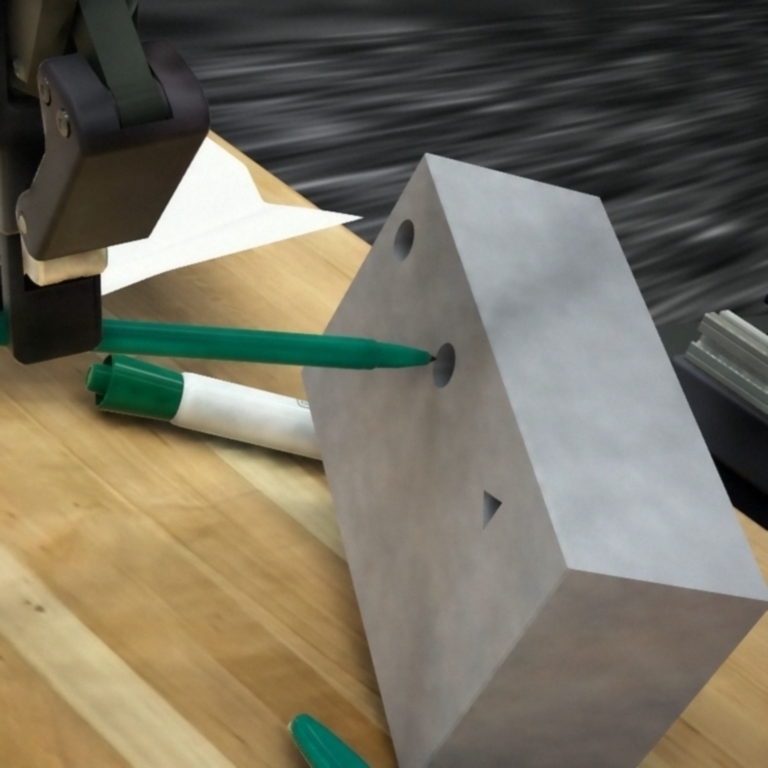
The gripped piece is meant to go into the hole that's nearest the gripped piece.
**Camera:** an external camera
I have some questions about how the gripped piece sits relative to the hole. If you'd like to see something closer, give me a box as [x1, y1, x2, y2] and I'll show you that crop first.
[350, 280, 520, 450]
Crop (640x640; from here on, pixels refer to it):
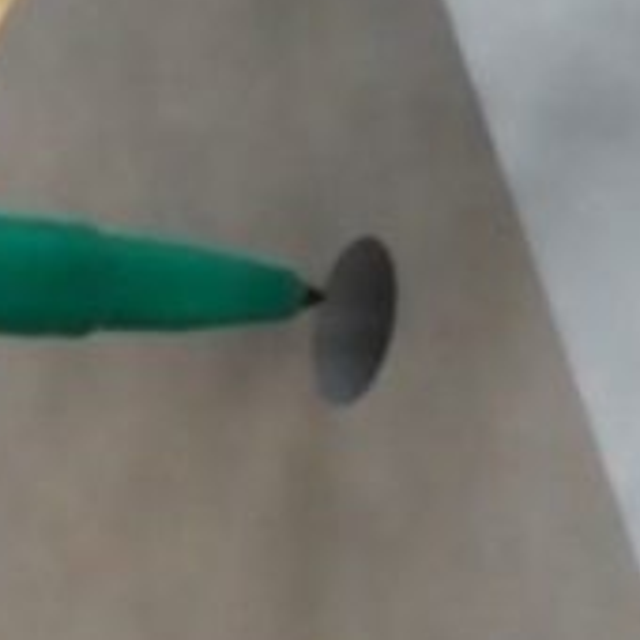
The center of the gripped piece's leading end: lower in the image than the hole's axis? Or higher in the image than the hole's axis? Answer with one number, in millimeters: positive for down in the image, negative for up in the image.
-1.3
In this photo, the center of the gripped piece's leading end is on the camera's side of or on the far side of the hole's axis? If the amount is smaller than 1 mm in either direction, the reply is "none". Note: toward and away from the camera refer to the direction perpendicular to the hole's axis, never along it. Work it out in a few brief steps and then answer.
Leading end at (325, 297), hole at (353, 322)
Gap along the axis ≈ 0.2 mm
Pushed straight in, it lands at (327, 298)
Its miss has a component of 30.6 px away from the camera
Scale that way ≈ 6.43 px/mm
Offset = 30.6 / 6.43 = 4.8 mm
Answer: Far side
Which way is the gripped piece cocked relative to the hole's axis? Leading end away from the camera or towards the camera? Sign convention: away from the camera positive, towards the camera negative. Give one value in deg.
11
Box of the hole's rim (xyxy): [311, 237, 396, 407]
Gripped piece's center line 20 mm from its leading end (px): (97, 281)
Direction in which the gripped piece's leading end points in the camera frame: [0.81, 0.05, 0.59]
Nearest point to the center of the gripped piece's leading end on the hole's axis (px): (351, 322)
